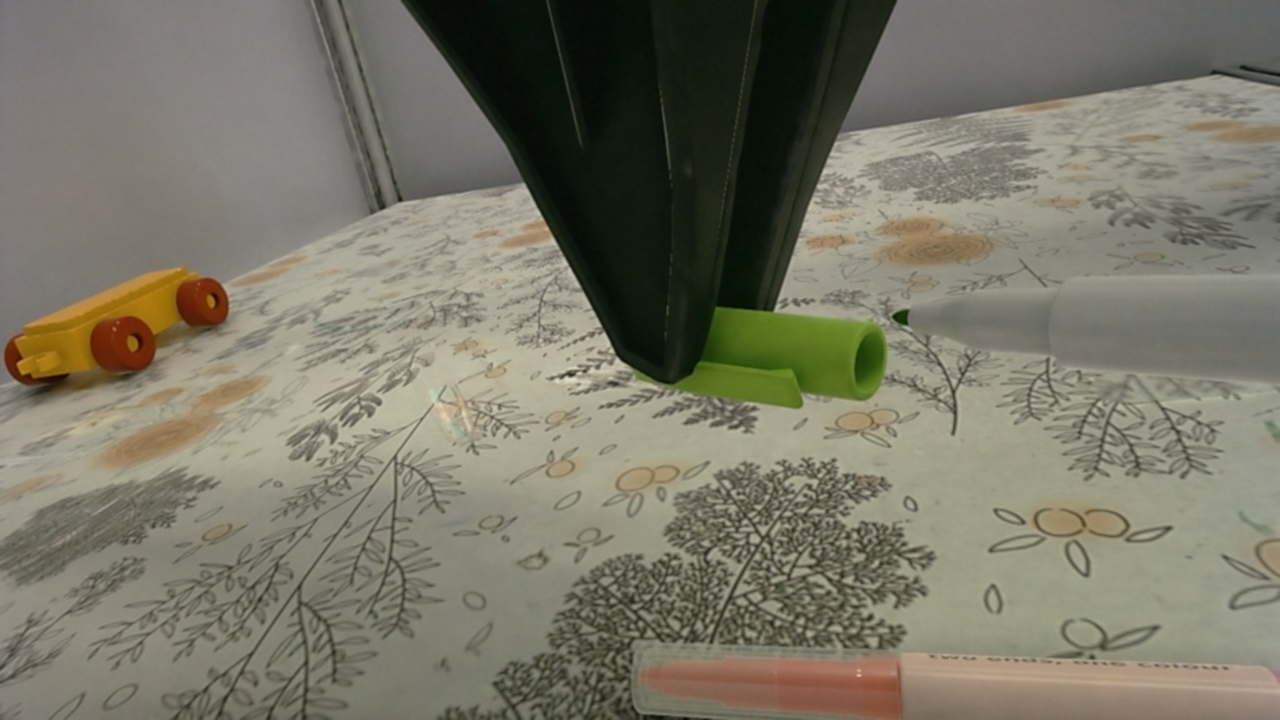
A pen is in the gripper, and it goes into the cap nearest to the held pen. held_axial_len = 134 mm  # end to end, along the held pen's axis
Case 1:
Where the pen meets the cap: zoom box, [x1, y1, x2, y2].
[780, 120, 1160, 500]
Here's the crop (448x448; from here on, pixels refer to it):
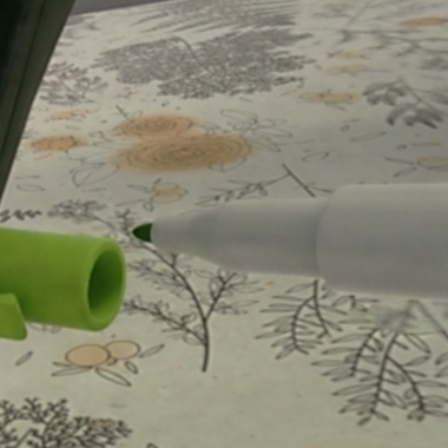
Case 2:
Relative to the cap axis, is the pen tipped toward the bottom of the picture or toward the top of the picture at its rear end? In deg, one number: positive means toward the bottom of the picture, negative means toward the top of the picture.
-2
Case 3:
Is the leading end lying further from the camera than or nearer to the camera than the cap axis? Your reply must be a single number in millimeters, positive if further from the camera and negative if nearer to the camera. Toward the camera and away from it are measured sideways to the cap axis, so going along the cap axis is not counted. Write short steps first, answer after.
Leading end at (132, 232), cap at (104, 285)
Gap along the axis ≈ 2.9 mm
Pushed straight in, it lands at (108, 230)
Its miss has a component of 2.9 px nearer to the camera
Scale that way ≈ 3.85 px/mm
Offset = 2.9 / 3.85 = 0.8 mm
So: -0.8
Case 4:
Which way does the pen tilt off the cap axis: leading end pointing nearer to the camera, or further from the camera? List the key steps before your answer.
If it were straight, the pen would be seen about 66° from end-on
It's seen about 54° from end-on
Its rear end leans 66 - 54 = 12° nearer to the camera, so its leading end points further from the camera
So: further
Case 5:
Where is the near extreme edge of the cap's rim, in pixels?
(88, 284)
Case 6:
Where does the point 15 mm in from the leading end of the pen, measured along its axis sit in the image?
(257, 236)
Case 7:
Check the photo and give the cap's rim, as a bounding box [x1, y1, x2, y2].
[87, 249, 121, 320]
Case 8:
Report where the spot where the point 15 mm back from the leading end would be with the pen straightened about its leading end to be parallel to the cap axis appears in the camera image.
(270, 243)
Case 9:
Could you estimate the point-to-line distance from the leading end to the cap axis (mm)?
6.5
